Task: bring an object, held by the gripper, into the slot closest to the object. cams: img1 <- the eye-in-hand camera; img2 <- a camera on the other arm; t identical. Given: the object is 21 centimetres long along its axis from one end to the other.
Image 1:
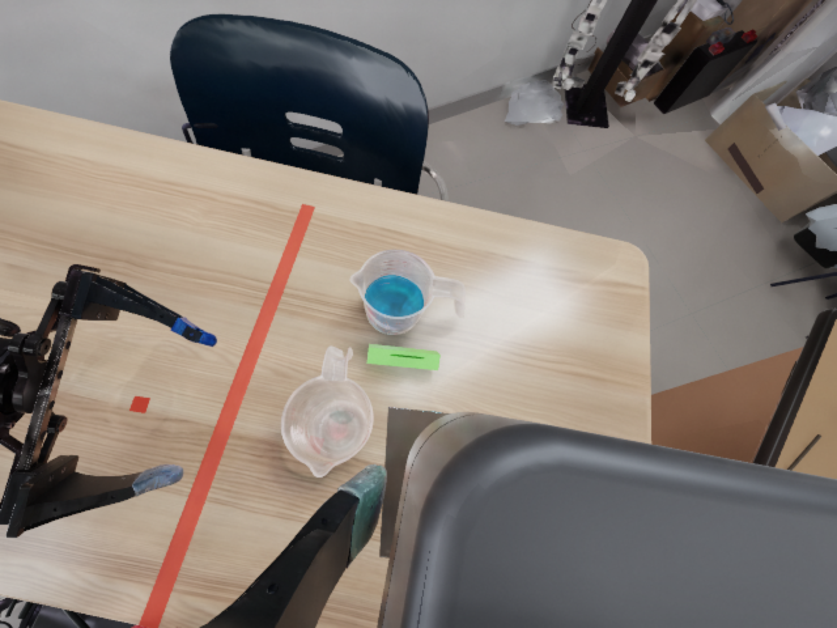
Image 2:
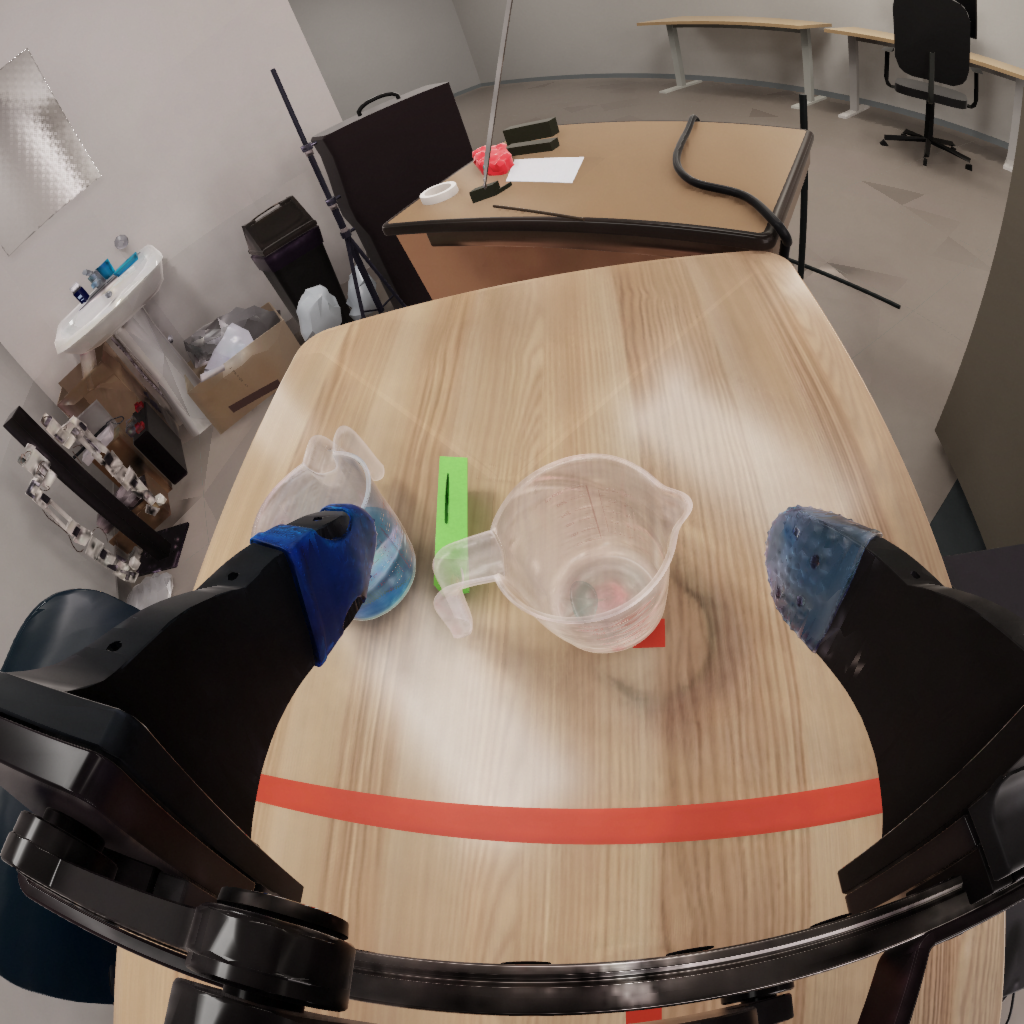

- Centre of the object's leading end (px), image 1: (419, 410)
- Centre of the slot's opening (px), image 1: (408, 356)
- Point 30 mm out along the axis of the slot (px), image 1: (410, 361)
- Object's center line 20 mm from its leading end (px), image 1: (422, 419)
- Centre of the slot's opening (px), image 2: (447, 497)
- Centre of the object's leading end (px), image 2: (484, 176)
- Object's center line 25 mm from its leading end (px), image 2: (491, 120)
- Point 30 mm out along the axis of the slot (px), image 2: (449, 465)
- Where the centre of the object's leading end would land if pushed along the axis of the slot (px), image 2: (449, 507)
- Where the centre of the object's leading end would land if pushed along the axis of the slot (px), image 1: (400, 357)
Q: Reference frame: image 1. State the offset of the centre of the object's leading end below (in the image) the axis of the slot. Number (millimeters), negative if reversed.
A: 1.0
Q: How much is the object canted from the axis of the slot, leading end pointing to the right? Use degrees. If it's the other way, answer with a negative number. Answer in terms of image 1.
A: 1
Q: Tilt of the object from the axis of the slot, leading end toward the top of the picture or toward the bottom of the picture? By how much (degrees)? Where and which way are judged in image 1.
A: 1° down
